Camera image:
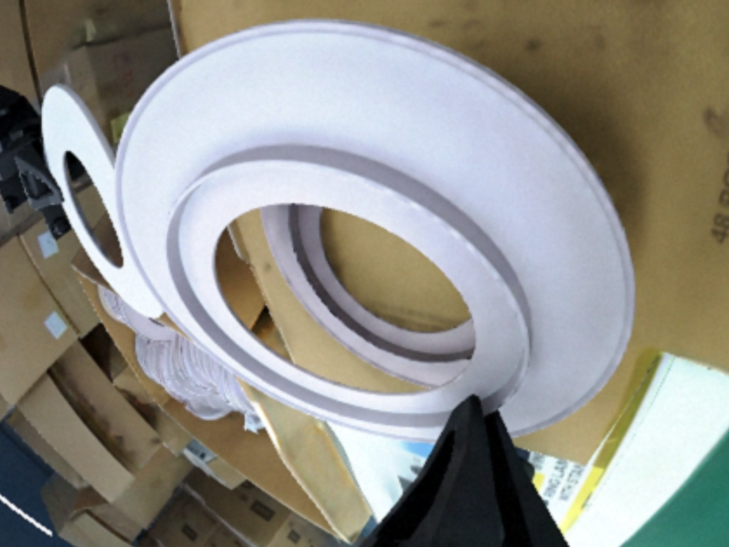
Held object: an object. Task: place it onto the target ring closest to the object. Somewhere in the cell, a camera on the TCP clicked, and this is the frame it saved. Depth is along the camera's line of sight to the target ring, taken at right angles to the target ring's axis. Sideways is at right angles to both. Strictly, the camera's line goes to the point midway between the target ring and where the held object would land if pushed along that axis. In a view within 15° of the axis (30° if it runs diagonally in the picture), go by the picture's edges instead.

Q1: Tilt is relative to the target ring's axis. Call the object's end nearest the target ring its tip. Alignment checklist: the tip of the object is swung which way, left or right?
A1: left
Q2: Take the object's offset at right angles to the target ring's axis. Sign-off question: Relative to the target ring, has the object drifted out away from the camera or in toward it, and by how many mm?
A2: In toward the camera, 26 mm
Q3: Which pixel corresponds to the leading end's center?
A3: [335, 318]
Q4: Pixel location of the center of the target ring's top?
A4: [387, 266]
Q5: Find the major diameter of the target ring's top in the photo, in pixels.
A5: 262 px
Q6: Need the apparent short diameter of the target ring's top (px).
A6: 192 px
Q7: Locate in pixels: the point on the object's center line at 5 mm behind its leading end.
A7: [330, 329]
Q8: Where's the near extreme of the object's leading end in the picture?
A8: [546, 111]
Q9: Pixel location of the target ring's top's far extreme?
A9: [336, 319]
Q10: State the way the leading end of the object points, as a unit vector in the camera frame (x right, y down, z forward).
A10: [0.23, -0.78, 0.59]
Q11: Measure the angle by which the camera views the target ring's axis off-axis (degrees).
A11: 46°
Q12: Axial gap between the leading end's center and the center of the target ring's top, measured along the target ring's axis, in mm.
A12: 62 mm
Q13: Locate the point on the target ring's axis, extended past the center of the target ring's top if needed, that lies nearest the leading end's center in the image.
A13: [313, 343]
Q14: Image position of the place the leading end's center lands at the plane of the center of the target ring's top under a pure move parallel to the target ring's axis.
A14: [413, 238]
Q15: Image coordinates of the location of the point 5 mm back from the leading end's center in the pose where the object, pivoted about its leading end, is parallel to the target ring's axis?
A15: [327, 327]
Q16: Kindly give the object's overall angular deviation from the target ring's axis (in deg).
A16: 15°
